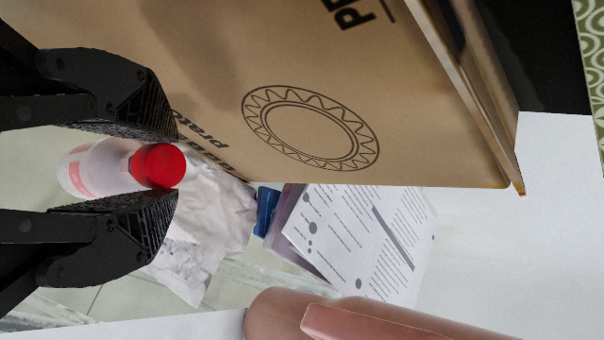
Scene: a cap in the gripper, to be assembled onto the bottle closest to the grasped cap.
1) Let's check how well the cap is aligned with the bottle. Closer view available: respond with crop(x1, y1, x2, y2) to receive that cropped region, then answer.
crop(80, 120, 180, 220)
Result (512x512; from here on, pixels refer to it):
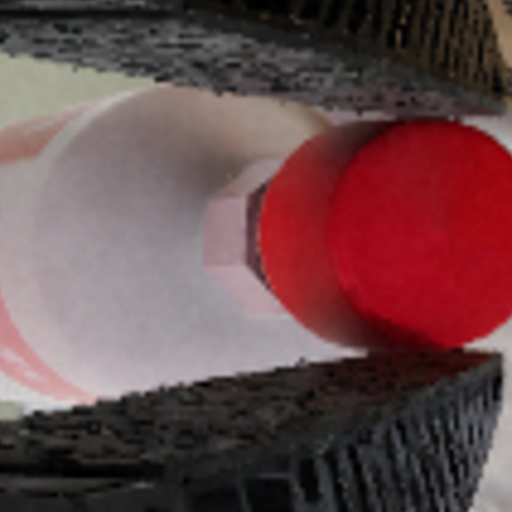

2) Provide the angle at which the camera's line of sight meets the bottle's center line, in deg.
23

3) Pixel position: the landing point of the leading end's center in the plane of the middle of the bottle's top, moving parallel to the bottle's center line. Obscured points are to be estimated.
[299, 241]

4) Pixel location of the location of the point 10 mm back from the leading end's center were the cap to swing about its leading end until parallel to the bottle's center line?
[411, 232]

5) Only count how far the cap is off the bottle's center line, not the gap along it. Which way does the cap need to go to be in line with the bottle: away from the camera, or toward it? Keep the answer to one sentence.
It needs to go away from the camera.

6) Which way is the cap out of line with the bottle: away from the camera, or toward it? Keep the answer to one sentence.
It is out of line toward the camera.

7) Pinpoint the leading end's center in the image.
[367, 236]

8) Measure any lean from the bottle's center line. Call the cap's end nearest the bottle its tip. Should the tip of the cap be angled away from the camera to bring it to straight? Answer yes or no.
yes

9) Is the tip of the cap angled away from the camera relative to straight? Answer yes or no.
no

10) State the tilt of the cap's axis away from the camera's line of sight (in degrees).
28

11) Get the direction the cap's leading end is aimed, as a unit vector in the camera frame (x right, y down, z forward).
[-0.77, 0.01, 0.63]

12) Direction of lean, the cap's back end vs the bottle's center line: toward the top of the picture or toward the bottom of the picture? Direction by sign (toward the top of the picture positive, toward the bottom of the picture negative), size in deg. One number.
-1

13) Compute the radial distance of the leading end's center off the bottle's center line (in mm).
3.3
